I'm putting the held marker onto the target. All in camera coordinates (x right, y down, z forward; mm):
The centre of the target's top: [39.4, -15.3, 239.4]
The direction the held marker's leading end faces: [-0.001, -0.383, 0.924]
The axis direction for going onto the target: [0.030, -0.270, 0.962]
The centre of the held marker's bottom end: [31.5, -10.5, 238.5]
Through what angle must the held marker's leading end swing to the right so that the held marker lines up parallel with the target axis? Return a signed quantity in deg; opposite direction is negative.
2

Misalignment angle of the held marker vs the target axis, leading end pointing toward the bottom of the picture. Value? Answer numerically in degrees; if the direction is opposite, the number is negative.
-7

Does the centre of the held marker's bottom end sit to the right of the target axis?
no

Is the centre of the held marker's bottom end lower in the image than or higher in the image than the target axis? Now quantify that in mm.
lower, 4.4 mm
